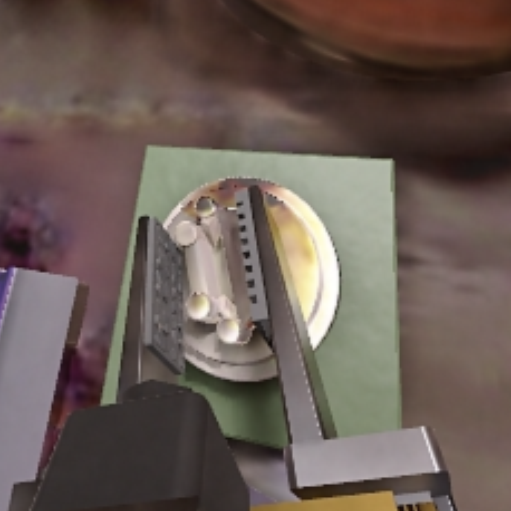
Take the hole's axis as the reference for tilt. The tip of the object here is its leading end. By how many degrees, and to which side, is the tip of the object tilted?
5° to the right
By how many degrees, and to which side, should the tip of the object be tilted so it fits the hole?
5° to the left
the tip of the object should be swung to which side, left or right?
left
